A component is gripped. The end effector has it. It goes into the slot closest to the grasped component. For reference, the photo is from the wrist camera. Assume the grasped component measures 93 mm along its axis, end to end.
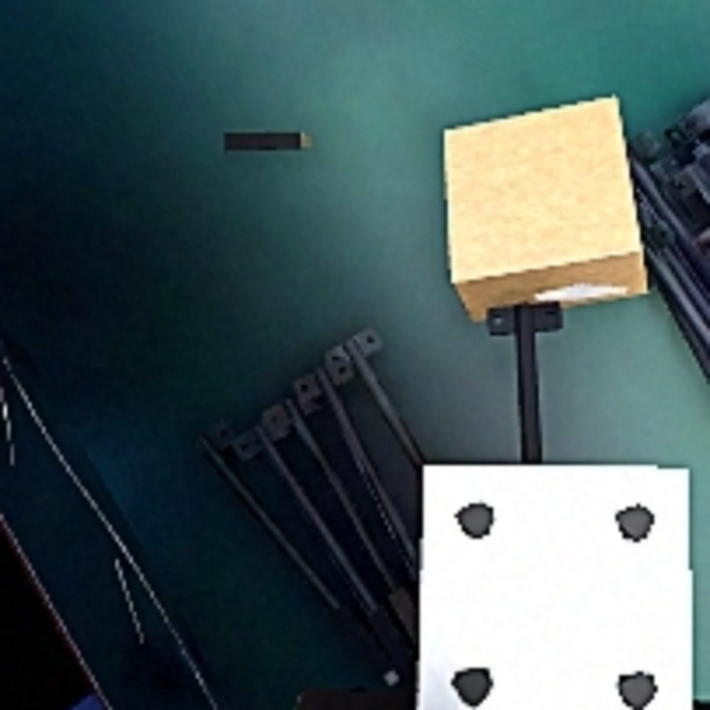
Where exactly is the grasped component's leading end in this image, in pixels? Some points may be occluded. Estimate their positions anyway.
(523, 304)
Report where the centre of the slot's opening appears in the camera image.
(579, 292)
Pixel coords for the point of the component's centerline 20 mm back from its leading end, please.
(527, 378)
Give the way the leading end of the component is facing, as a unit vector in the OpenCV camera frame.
[-0.02, -0.88, 0.48]
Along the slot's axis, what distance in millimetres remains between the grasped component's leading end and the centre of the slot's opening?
3.4 mm
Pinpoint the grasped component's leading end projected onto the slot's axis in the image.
(581, 303)
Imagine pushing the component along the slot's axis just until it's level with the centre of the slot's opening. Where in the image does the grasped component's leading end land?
(522, 293)
